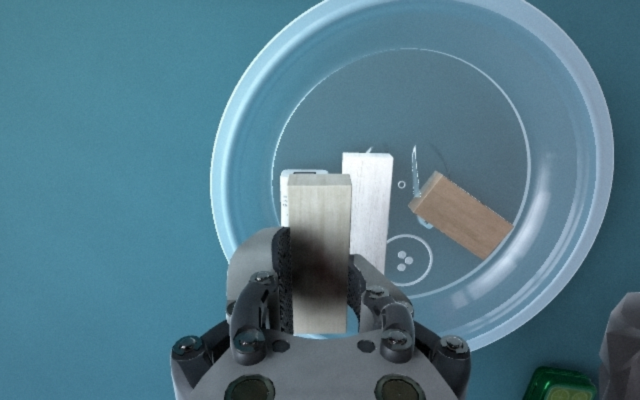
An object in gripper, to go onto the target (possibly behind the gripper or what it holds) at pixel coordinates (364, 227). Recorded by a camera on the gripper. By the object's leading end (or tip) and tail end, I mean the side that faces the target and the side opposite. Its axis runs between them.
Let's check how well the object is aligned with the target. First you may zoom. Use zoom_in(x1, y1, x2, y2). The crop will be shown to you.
zoom_in(190, 30, 510, 350)
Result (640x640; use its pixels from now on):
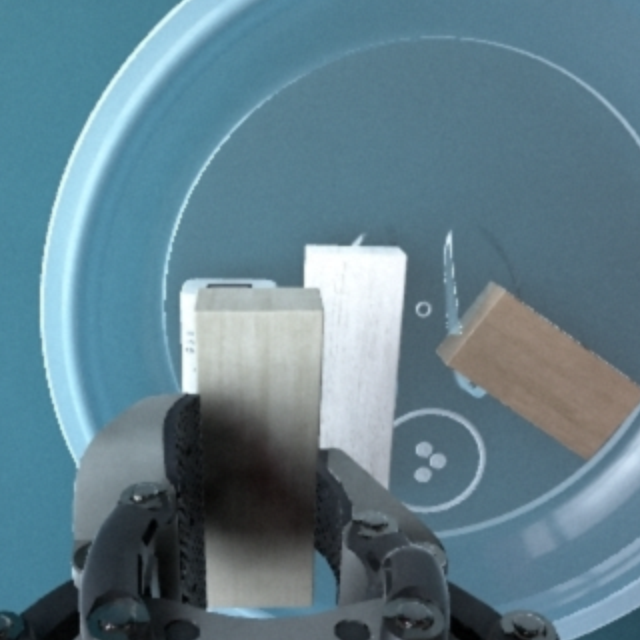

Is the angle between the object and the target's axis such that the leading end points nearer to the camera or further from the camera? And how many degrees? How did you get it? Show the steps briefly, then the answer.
If it were straight, the object would be seen about 25° from end-on
It's seen about 34° from end-on
Its tail end leans 34 - 25 = 9° further from the camera, so its leading end points nearer to the camera
Answer: 9° nearer

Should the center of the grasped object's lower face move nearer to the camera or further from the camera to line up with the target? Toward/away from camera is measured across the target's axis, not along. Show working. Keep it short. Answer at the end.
Leading end at [258, 442], target at [349, 394]
Gap along the axis ≈ 37.9 mm
Pushed straight on, it lands at [258, 391]
Its miss has a component of 17.2 px nearer to the camera
Scale that way ≈ 2.95 px/mm
Offset = 17.2 / 2.95 = 5.8 mm
Answer: Further

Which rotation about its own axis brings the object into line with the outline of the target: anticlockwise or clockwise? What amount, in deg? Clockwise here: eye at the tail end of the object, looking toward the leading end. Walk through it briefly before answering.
Across its leading end, its midline runs from [203, 443] to [314, 442]
Matched to the target, that would run from [203, 442] to [313, 443]
So it's rolled about 1° anticlockwise
Answer: 1° clockwise

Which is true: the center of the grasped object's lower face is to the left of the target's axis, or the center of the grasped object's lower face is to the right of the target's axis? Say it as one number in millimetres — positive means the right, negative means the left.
-28.3
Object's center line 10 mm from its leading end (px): [259, 464]
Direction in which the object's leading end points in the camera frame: [-0.01, -0.44, 0.90]
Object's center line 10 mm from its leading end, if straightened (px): [258, 459]
